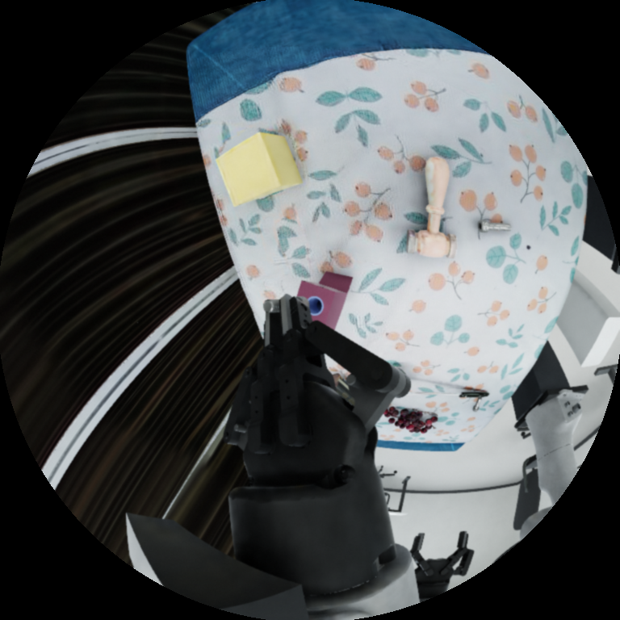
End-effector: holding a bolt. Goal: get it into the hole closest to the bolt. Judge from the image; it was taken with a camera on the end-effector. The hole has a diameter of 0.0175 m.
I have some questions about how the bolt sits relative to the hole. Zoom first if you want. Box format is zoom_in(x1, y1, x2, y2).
zoom_in(240, 260, 350, 370)
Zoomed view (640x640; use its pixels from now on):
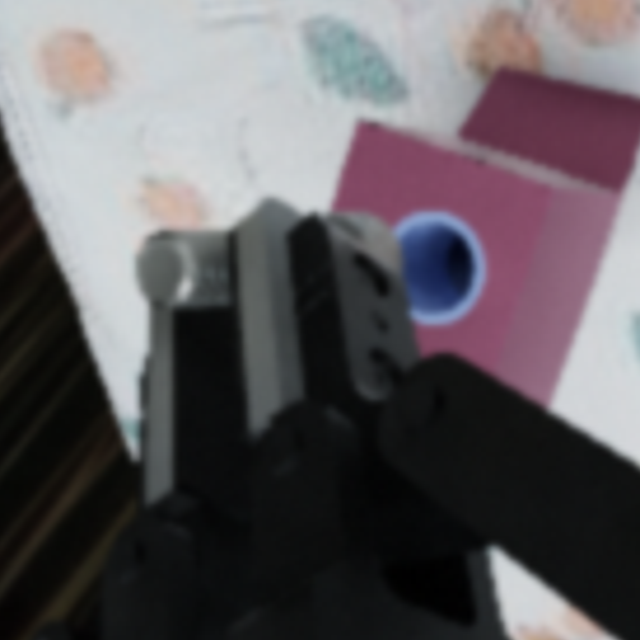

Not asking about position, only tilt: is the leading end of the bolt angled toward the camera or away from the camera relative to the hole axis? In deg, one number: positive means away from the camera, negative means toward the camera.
-5.0

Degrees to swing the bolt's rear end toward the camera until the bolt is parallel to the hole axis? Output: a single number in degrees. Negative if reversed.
5.0

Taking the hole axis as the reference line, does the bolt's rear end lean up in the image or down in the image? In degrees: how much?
Up, 1.3°

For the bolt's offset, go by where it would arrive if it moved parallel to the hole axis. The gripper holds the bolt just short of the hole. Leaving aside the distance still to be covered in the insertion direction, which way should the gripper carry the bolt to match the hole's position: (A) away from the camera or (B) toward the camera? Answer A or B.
A
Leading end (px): (362,264)
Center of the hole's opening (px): (431,268)
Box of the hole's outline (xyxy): [389, 221, 475, 314]
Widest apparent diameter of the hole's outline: 93 px
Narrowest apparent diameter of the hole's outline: 85 px
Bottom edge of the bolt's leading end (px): (365,315)
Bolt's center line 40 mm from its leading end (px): (206,268)
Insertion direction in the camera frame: [0.40, -0.05, 0.92]
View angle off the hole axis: 22.2°
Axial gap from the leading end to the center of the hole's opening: 42.7 mm
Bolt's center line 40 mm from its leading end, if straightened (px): (228,273)
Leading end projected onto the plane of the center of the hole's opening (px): (459,257)
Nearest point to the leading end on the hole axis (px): (330,276)
